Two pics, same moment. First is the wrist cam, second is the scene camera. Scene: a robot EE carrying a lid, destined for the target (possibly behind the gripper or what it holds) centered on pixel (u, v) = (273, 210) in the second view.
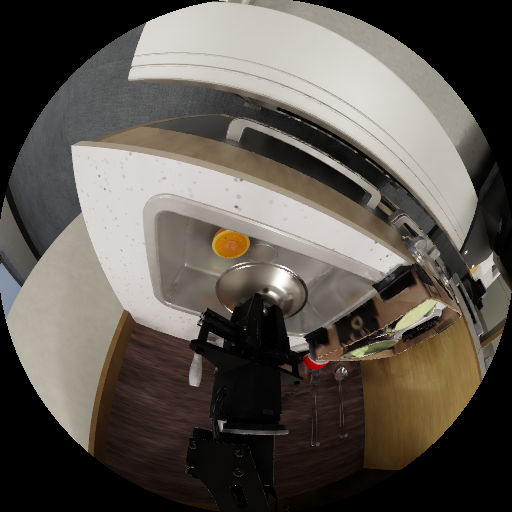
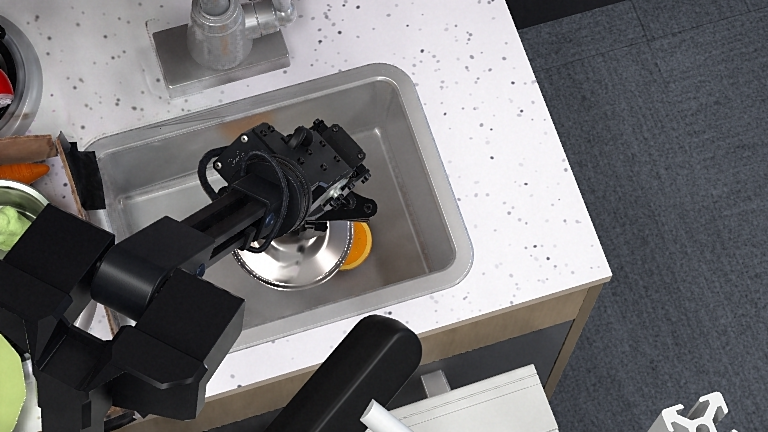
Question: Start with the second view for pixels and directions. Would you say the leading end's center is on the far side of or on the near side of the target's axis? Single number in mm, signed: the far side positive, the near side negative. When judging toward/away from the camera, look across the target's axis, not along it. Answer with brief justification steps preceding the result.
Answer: The second view: leading end at (289, 229), target at (273, 210)
The first view: leading end at (261, 295), target at (259, 300)
Let g be the gap along the axis, d the offset away from the second view's camera, and s the offset to the right in the second view
s ≈ 10.0 mm
In the second view it looks -13.6 mm out along the axis: 0.37 g + 0.93 d - 0.01 s = -13.6
In the first view it looks -4.1 mm out along the axis: 0.86 g + 0.43 d - 0.28 s = -4.1
Solving: g = 7.2 mm, d = -17.4 mm
=> -17.4
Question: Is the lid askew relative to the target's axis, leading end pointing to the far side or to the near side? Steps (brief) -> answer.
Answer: If it were straight, the lid would be seen about 21° from end-on
It's seen about 17° from end-on
Its rear end leans 21 - 17 = 4° to the near side, so its leading end points to the far side
=> far side
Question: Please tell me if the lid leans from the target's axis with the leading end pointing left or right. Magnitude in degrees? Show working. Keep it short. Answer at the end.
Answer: Leading end at (289, 229)
10 mm back along its center line: (291, 225)
If it were straight, that would be at (289, 223)
The difference has a component of 1.7 px right
At about 1.48 px/mm, that's 1.7 / 1.48 = 1.1 mm
Its rear end leans asin(1.1 / 10) = 6° that way, so its leading end points left
=> 6 deg left
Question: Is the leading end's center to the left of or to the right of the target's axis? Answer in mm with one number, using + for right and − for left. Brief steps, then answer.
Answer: Leading end at (289, 229), target at (273, 210)
Gap along the axis ≈ 7.0 mm
Pushed straight in, it lands at (289, 232)
Its miss has a component of 14.6 px right
Scale that way ≈ 1.46 px/mm
Offset = 14.6 / 1.46 = 10.0 mm
=> 10.0
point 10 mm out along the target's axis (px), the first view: (259, 308)
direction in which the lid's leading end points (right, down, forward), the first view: [0.11, -0.60, 0.79]
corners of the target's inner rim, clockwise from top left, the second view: (89, 156), (392, 72), (461, 265), (146, 358)
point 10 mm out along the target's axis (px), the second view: (273, 205)
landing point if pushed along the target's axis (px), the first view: (261, 289)
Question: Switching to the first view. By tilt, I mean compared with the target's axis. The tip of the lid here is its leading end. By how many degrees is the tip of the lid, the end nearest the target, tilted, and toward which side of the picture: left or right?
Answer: 3° to the right
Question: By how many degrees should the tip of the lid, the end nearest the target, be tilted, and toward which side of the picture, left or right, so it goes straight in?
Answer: 3° to the left
